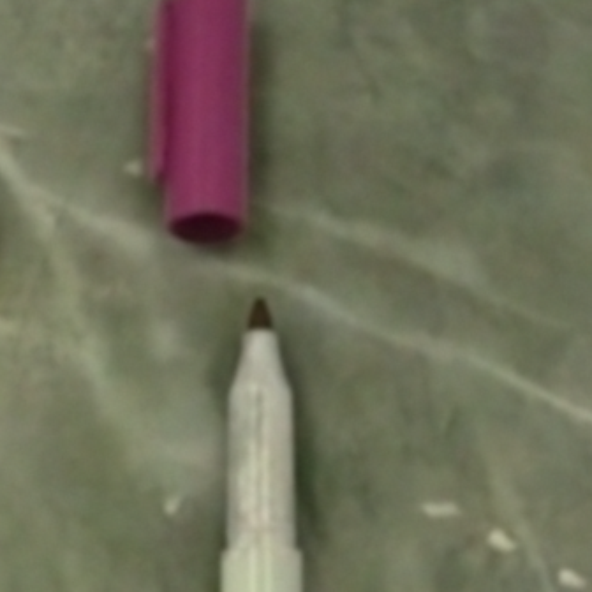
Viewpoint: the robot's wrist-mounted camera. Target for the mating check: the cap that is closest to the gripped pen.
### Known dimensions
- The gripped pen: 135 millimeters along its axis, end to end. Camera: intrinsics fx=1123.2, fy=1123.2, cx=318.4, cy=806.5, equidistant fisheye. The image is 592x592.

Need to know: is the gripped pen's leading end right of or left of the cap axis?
right
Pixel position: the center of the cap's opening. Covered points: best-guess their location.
[205, 228]
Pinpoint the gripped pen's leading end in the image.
[259, 297]
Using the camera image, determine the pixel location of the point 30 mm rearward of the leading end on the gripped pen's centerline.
[260, 514]
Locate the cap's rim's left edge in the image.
[171, 229]
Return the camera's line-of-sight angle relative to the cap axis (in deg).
63 degrees
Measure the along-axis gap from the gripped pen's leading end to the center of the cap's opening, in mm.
10.8 mm
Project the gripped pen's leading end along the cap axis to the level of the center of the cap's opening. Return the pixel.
[258, 226]
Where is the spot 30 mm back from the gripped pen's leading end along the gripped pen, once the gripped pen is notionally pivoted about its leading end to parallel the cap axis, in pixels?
[263, 513]
